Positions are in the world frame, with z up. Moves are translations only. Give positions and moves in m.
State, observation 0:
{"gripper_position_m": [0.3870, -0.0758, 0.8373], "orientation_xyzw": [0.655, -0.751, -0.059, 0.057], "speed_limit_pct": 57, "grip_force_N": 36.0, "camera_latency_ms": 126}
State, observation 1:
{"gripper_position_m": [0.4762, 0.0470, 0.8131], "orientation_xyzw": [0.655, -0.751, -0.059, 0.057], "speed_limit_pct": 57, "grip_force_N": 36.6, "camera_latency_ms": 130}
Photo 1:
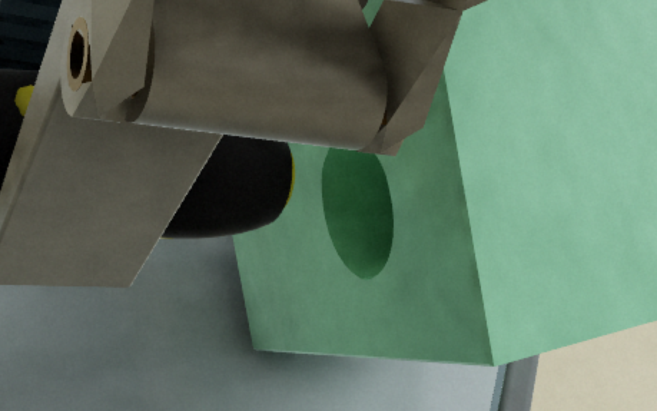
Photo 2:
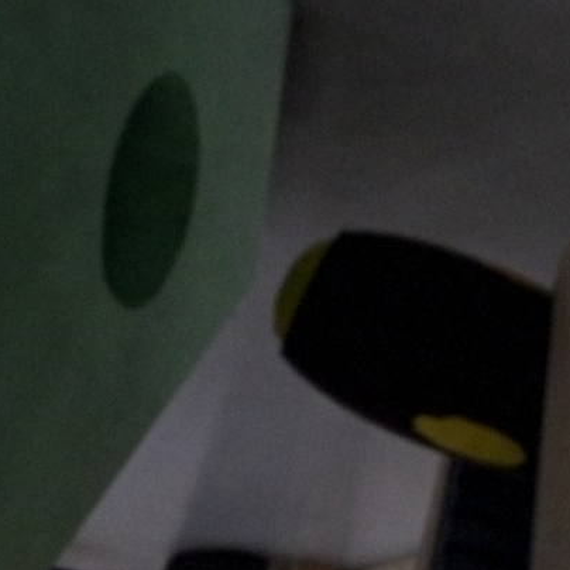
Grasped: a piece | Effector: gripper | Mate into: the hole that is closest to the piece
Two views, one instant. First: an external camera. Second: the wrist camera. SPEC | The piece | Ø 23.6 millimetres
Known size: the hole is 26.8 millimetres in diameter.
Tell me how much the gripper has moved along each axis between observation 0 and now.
[0.0892, 0.1228, -0.0242]
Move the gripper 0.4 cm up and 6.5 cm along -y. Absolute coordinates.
[0.4762, -0.0180, 0.8171]
